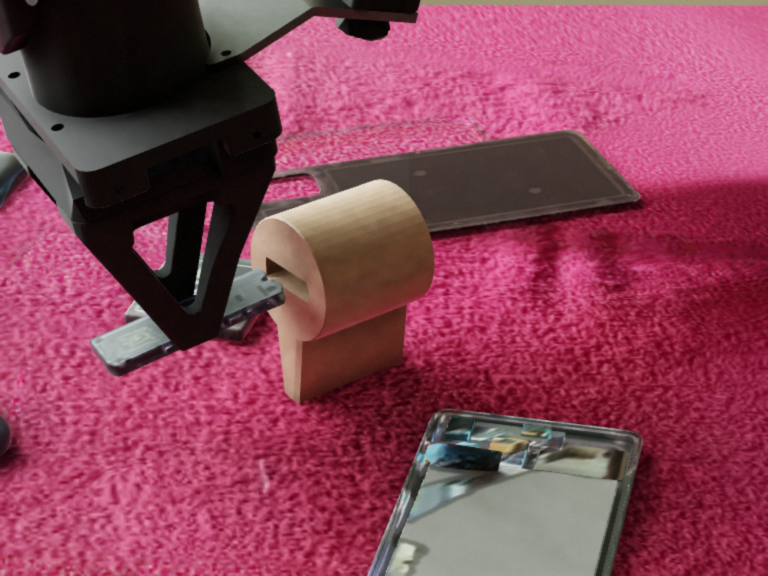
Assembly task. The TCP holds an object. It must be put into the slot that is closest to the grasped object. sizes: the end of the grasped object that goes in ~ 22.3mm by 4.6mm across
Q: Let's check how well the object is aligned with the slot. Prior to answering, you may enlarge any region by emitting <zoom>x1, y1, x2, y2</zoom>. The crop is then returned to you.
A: <zoom>50, 130, 420, 500</zoom>
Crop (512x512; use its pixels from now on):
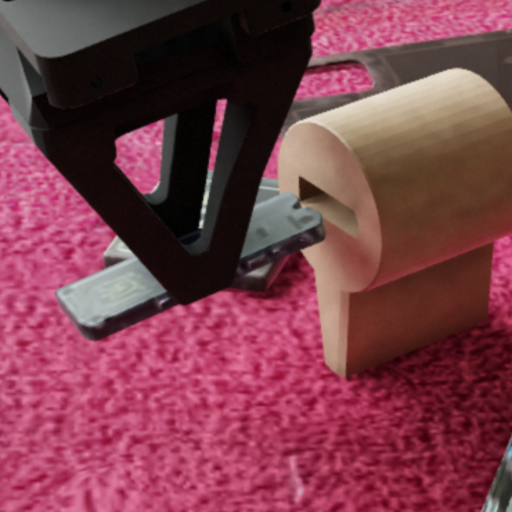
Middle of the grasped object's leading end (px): (313, 211)
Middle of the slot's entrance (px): (328, 207)
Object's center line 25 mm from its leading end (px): (223, 251)
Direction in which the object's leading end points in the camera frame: [0.87, -0.39, 0.29]
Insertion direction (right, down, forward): [0.79, -0.30, 0.53]
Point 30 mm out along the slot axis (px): (228, 244)
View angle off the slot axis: 60°
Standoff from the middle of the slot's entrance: 4 mm
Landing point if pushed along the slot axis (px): (327, 206)
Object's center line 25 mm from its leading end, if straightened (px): (229, 242)
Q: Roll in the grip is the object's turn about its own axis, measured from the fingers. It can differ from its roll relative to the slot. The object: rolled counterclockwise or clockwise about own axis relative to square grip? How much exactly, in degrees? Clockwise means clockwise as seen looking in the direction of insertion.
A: 4° counterclockwise
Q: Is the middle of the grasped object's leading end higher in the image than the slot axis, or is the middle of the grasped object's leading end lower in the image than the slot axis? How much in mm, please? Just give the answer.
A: 0 mm
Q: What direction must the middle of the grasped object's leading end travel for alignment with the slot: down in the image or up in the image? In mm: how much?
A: 0 mm
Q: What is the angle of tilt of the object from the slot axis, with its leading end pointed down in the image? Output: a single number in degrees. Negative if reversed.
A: -4
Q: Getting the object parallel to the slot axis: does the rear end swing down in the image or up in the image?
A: Up
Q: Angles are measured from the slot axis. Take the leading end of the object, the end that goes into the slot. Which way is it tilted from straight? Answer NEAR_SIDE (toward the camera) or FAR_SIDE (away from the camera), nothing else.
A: NEAR_SIDE
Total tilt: 16°
